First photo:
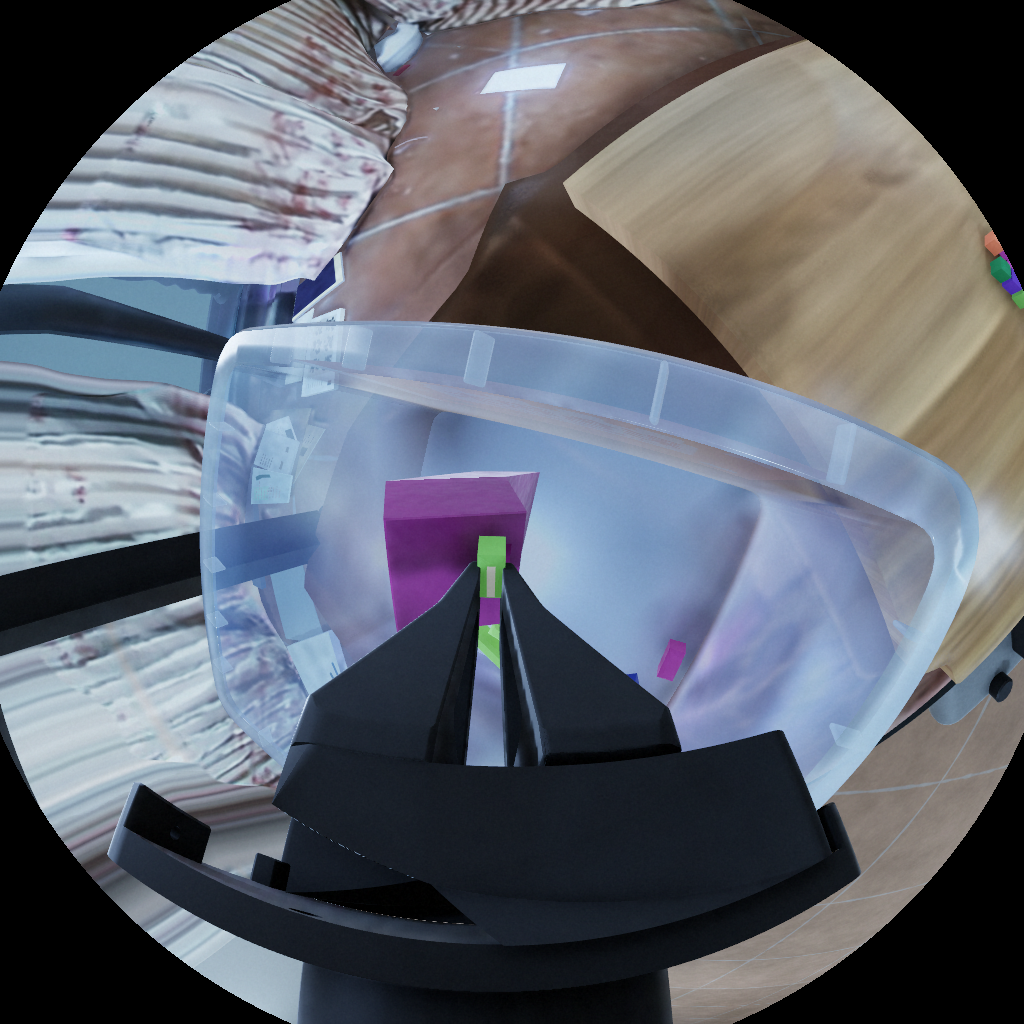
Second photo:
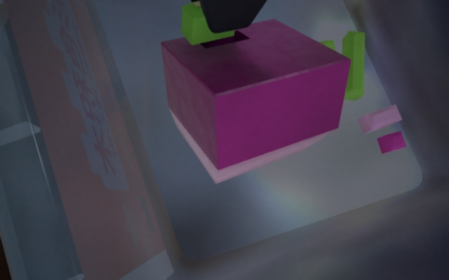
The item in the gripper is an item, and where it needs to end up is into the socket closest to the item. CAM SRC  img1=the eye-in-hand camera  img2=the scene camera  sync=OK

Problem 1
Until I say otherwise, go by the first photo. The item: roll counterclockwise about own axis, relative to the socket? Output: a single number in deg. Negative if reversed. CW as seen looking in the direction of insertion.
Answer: 3
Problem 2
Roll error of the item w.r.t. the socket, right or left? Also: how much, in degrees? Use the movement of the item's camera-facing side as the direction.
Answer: Left, 3°
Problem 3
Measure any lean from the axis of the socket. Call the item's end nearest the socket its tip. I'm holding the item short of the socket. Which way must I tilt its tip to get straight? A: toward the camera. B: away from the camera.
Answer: A
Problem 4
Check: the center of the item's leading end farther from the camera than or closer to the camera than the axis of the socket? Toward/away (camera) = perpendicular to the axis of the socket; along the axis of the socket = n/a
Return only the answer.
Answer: Closer
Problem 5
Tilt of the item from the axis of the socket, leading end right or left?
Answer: Right
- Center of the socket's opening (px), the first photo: (495, 566)
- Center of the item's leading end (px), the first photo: (491, 557)
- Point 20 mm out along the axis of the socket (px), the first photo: (511, 607)
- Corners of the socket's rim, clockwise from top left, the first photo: (482, 545), (511, 543), (507, 585), (480, 588)
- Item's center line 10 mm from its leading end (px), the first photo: (491, 578)
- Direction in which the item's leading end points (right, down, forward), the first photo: [-0.02, -0.50, 0.87]
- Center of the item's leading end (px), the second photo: (207, 33)
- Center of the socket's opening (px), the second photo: (222, 39)
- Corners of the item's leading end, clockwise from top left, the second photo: (181, 32), (222, 23), (234, 35), (191, 45)
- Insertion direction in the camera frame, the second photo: [0.02, 0.80, 0.59]
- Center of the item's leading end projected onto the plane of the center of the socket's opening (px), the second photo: (208, 45)
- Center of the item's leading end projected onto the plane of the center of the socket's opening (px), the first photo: (489, 550)
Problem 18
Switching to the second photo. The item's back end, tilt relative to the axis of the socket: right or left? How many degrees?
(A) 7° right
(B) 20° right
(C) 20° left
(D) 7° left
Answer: A
